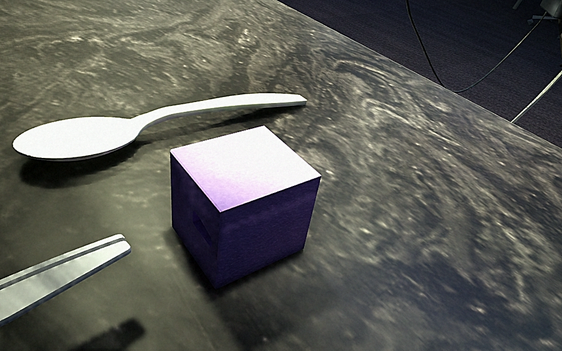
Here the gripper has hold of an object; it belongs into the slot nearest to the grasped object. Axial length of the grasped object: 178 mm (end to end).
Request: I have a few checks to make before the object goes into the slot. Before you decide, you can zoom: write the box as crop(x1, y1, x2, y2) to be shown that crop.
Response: crop(0, 80, 270, 350)
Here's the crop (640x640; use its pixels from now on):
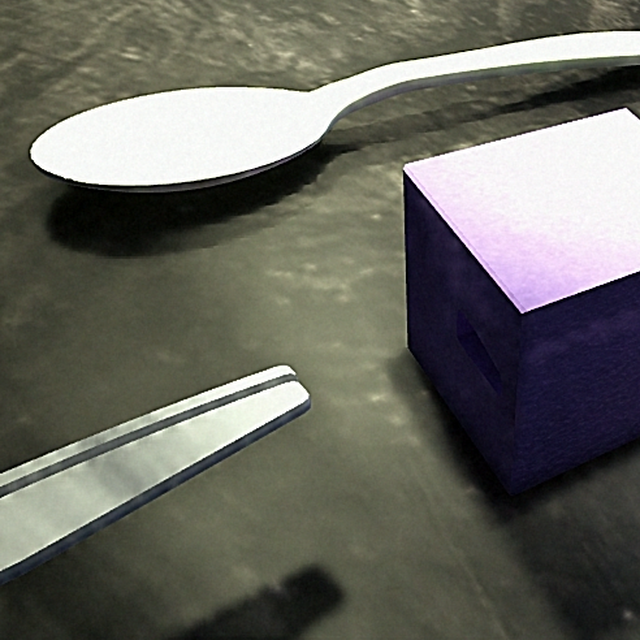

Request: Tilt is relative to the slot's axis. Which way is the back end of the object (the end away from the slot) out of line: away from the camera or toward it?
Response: Toward it

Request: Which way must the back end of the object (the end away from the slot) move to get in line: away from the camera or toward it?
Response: Away from the camera

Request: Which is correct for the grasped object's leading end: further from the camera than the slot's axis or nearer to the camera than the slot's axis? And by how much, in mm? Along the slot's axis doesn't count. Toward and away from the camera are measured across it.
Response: further, 1.6 mm

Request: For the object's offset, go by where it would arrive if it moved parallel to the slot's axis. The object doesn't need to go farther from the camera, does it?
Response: No, it doesn't.

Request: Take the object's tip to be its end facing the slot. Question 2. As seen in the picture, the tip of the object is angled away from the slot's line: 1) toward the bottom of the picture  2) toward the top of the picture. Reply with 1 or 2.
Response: 2

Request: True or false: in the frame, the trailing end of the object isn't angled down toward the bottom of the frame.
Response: False

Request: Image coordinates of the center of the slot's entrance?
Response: x=478, y=352

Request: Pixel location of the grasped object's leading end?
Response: x=299, y=385

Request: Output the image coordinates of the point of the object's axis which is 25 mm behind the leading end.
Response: x=94, y=481

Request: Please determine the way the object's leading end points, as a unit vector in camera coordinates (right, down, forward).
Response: [0.71, -0.34, 0.62]

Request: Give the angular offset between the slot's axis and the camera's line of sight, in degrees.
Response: 69.9 deg

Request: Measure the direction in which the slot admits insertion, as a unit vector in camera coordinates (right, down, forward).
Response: [0.80, -0.27, 0.53]

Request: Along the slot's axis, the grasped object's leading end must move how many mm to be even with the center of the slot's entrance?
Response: 23.6 mm

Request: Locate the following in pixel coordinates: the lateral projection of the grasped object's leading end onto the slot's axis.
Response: x=312, y=414

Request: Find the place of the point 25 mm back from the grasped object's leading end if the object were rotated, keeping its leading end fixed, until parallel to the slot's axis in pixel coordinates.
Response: x=84, y=462

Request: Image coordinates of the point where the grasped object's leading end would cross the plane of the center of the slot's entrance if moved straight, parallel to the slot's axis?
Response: x=465, y=326
